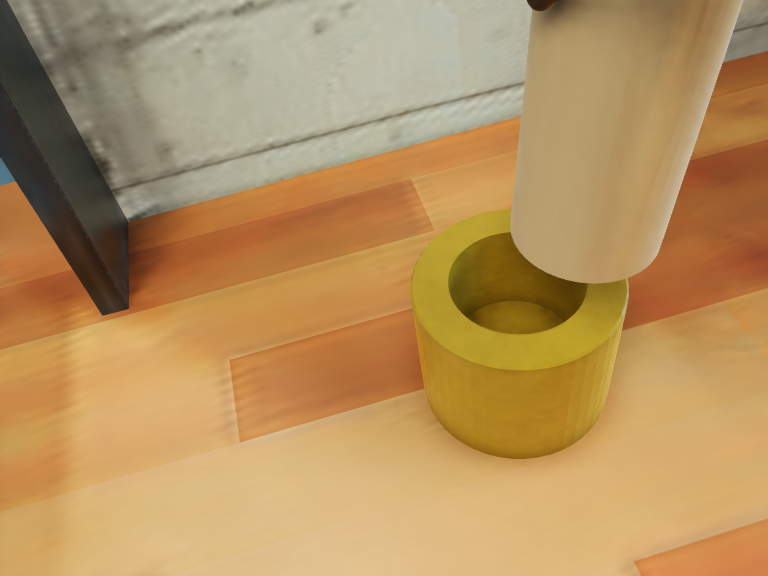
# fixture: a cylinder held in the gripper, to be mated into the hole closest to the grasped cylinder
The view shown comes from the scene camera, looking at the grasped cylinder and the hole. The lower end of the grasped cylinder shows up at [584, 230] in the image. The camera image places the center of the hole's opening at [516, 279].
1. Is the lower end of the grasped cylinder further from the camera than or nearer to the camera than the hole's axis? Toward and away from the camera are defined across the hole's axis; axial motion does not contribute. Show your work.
Leading end at [584, 230], hole at [516, 279]
Gap along the axis ≈ 23.4 mm
Pushed straight in, it lands at [574, 305]
Its miss has a component of 20.8 px nearer to the camera
Scale that way ≈ 3.29 px/mm
Offset = 20.8 / 3.29 = 6.3 mm
Final answer: nearer
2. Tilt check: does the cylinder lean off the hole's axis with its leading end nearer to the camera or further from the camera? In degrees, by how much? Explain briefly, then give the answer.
If it were straight, the cylinder would be seen about 46° from end-on
It's seen about 47° from end-on
Its back end leans 47 - 46 = 1° further from the camera, so its leading end points nearer to the camera
Final answer: nearer, 1 degree
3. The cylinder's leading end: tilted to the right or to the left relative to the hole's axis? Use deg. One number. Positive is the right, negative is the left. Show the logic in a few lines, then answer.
Leading end at [584, 230]
30 mm back along its center line: [611, 99]
If it were straight, that would be at [601, 100]
The difference has a component of 10.8 px to the right
At about 6.29 px/mm, that's 10.8 / 6.29 = 1.7 mm
Its back end leans asin(1.7 / 30) = 3° that way, so its leading end points to the left
Final answer: -3
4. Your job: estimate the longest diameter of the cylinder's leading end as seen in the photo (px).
151 px
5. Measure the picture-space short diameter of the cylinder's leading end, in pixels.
99 px
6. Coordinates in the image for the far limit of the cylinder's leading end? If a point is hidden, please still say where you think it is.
[585, 183]
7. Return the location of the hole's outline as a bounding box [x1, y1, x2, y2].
[448, 232, 587, 334]
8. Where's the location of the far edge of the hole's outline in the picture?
[522, 232]
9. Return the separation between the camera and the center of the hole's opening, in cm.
16.3 cm
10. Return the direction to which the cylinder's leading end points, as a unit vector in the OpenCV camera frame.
[0.07, 0.66, 0.75]
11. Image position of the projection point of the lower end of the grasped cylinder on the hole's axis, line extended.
[518, 205]
